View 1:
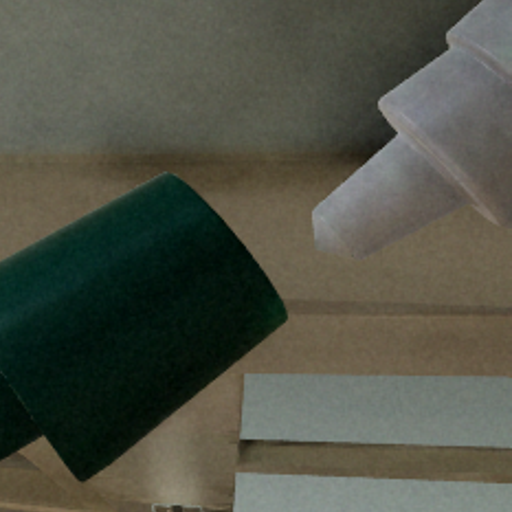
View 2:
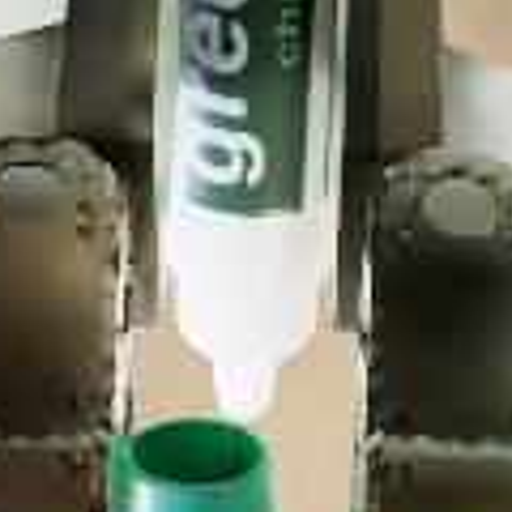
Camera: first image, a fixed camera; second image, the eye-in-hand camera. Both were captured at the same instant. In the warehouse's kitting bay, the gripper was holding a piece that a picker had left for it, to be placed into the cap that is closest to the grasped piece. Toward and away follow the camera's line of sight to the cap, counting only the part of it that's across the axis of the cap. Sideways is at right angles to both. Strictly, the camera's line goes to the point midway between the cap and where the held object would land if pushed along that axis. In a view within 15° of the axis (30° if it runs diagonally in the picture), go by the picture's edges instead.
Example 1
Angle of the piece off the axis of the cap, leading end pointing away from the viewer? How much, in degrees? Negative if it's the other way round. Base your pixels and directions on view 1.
+13.1

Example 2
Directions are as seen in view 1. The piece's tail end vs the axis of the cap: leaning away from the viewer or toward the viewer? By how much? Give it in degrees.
Toward, 13.1°

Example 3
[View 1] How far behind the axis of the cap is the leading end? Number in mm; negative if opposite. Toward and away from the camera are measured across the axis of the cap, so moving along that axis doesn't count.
-2.7

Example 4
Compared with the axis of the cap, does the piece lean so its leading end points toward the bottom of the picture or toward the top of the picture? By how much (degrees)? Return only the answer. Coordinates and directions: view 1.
Down, 1.2°

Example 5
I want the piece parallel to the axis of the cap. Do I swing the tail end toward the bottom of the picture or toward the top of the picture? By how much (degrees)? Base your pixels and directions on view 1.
Down, 1.2°
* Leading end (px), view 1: (315, 249)
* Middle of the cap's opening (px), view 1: (224, 242)
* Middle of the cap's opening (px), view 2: (196, 452)
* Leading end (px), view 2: (243, 417)
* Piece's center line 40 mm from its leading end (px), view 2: (256, 71)
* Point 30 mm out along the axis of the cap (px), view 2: (198, 172)
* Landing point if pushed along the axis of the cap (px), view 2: (242, 463)
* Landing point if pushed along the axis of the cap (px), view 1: (264, 282)

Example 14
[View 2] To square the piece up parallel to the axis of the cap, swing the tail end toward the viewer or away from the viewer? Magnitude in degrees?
Away, 13.1°

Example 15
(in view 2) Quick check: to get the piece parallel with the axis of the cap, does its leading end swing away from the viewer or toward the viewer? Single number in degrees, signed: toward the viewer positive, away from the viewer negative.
+13.1
